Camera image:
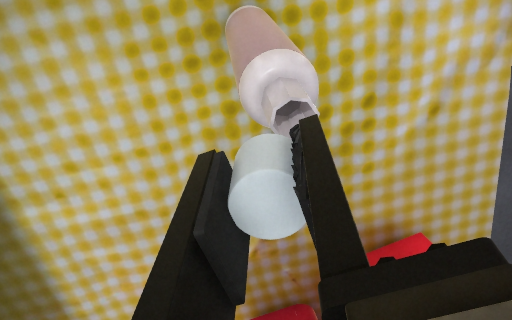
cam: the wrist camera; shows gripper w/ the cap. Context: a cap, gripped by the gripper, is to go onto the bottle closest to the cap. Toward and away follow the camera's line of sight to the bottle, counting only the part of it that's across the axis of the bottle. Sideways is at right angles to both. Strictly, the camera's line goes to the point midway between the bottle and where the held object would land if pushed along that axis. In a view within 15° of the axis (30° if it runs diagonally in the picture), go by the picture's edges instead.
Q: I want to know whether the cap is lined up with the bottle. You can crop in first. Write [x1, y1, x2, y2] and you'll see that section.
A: [150, 60, 360, 270]
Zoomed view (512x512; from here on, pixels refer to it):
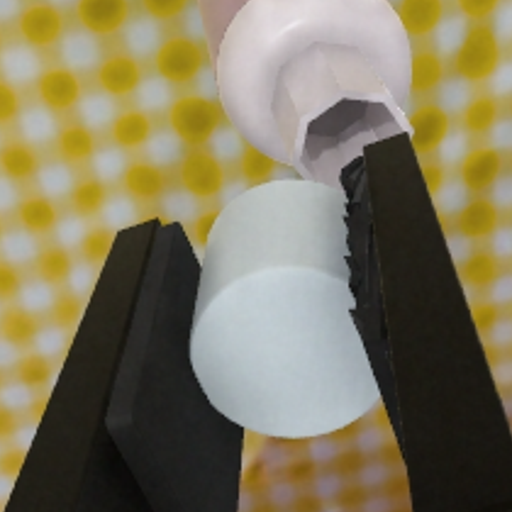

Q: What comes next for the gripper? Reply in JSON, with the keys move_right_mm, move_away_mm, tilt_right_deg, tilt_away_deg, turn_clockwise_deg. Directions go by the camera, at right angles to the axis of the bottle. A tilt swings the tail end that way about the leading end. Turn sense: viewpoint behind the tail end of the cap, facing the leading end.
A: {"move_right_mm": 14.9, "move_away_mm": -1.5, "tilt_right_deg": 8, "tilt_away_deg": 7, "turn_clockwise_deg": 0}

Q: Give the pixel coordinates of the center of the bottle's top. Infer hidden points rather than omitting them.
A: [352, 146]

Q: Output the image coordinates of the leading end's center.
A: [292, 258]

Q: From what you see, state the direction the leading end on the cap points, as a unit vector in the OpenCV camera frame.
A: [0.03, -0.47, 0.88]

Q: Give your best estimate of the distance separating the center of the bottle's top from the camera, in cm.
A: 16.7 cm

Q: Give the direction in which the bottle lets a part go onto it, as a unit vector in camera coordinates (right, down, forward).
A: [-0.13, -0.51, 0.85]

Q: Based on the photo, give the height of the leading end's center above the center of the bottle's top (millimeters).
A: 22.2

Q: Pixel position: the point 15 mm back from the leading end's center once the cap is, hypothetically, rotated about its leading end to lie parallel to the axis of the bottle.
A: [311, 317]

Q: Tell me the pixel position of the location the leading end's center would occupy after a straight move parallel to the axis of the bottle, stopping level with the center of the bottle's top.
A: [271, 187]
